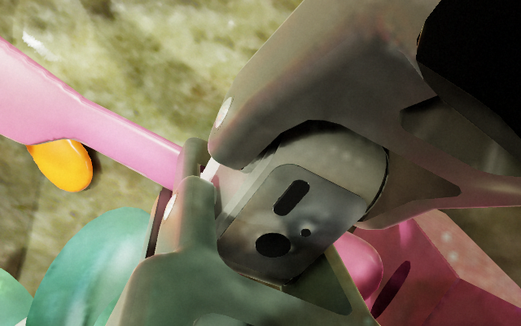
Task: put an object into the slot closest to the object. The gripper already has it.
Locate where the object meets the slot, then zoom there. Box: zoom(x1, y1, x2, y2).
zoom(320, 196, 450, 326)
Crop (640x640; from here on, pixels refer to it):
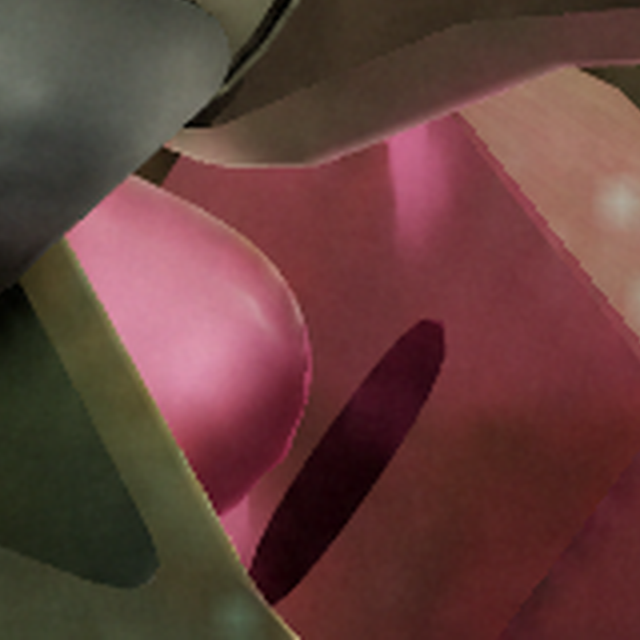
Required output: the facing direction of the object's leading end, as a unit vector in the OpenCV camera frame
[0.84, 0.51, 0.18]
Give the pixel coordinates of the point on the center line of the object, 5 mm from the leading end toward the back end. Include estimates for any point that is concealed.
(206, 430)
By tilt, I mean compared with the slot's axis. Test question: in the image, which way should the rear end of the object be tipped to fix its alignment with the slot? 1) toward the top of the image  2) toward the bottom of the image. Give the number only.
2
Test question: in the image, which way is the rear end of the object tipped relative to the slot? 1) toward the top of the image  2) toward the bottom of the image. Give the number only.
1
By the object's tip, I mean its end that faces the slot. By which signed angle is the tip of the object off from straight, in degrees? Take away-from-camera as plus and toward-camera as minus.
+6°
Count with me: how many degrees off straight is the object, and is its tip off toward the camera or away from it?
6 degrees, away from the camera.
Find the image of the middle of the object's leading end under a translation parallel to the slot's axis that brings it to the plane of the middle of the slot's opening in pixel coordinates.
(396, 527)
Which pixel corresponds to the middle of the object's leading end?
(271, 467)
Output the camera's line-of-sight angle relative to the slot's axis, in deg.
62
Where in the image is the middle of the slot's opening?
(344, 464)
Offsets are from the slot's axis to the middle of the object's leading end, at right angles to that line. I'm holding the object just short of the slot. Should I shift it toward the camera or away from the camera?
I should shift it away from the camera.
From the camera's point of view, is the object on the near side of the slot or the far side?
The near side.
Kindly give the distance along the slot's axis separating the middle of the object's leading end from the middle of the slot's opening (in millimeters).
8.8
